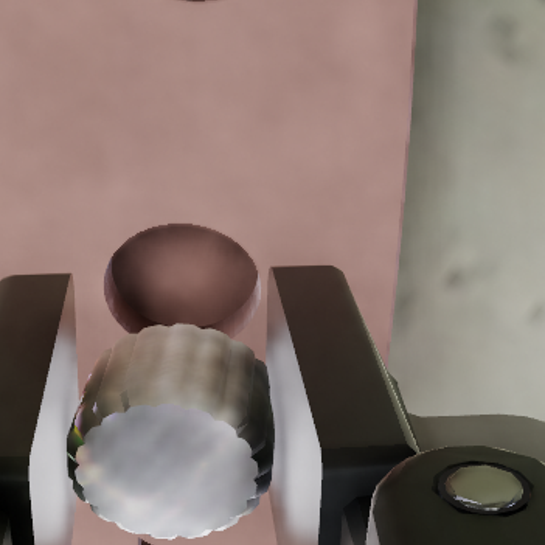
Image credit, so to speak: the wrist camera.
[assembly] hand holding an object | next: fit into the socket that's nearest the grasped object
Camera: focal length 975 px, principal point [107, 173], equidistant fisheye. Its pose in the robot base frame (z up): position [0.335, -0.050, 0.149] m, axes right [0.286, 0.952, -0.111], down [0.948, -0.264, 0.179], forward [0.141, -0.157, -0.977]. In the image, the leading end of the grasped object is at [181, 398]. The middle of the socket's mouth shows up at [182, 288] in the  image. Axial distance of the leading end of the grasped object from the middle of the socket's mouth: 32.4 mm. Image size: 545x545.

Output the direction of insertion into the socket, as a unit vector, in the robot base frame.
[0.00, 0.00, -1.00]
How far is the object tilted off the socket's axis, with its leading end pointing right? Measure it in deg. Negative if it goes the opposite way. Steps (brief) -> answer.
Leading end at [181, 398]
10 mm back along its center line: [174, 443]
If it were straight, that would be at [176, 443]
The difference has a component of 2.5 px left
At about 11.25 px/mm, that's 2.5 / 11.25 = 0.2 mm
Its back end leans asin(0.2 / 10) = 1° that way, so its leading end points right
Final answer: 1
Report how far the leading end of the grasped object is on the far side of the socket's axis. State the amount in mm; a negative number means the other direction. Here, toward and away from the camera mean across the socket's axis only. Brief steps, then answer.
Leading end at [181, 398], socket at [182, 288]
Gap along the axis ≈ 32.4 mm
Pushed straight in, it lands at [191, 299]
Its miss has a component of 9.9 px away from the camera
Scale that way ≈ 7.34 px/mm
Offset = 9.9 / 7.34 = 1.3 mm
Final answer: 1.3
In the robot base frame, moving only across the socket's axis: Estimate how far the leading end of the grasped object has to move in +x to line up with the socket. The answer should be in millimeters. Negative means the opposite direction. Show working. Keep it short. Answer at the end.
Move right ≈ -1.3 mm, along [0.37, 0.93, 0.00]
Move away from the camera ≈ -1.3 mm, along [0.93, -0.37, 0.00]
x: -1.3 × 0.37 + -1.3 × 0.93 = -1.7 mm
Final answer: -1.7
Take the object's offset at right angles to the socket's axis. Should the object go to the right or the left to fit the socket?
It should go to the left.
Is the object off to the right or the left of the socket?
It's off to the right.
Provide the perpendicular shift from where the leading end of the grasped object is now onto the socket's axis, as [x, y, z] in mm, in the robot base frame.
[-1.7, -0.7, 0.0]
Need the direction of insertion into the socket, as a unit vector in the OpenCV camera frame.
[0.11, -0.18, 0.98]
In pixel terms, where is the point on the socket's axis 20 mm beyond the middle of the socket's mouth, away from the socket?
[175, 341]
